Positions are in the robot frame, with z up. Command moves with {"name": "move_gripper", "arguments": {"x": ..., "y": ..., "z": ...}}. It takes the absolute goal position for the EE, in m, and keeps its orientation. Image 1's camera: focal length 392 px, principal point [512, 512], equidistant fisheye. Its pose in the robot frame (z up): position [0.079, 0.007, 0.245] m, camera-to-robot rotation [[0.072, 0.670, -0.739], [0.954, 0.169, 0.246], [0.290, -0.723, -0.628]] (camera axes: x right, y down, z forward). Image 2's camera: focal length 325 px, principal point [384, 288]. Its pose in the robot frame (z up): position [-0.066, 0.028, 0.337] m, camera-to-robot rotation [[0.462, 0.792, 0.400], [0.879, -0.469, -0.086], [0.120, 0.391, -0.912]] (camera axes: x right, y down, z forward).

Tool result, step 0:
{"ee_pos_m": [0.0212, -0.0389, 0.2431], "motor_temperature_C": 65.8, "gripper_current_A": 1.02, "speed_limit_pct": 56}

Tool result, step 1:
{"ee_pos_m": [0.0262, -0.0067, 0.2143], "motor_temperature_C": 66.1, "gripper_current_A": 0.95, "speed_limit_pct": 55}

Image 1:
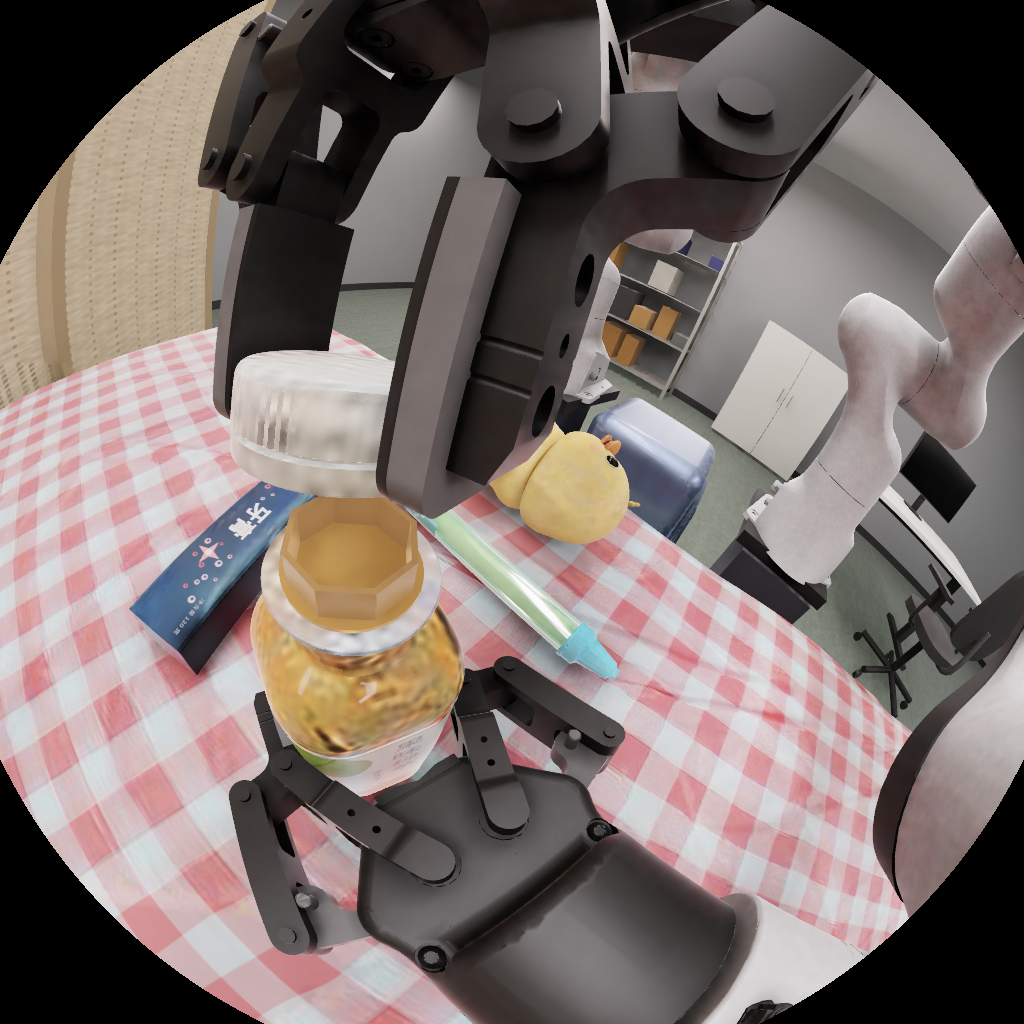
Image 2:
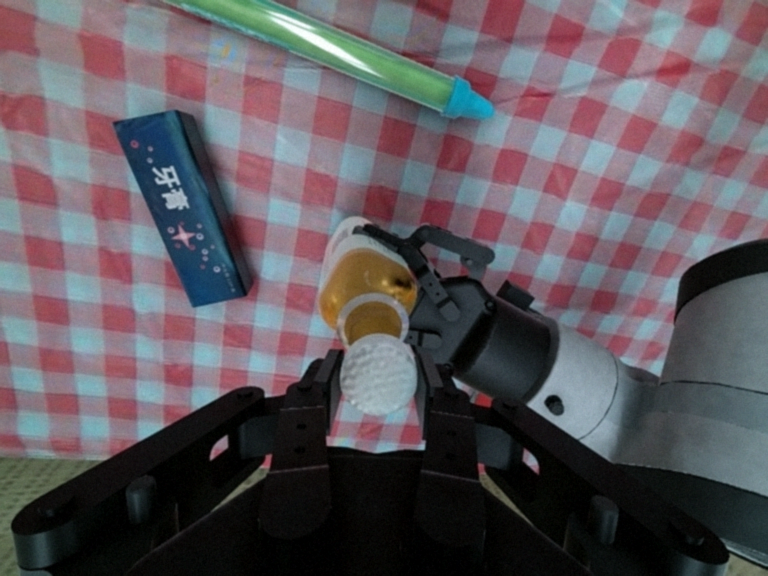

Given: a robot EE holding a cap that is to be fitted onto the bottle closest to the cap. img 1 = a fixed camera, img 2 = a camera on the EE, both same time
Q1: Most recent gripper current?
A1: 0.95 A

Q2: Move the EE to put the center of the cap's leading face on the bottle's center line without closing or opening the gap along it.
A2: {"name": "move_gripper", "arguments": {"x": 0.0232, "y": -0.0049, "z": 0.2143}}
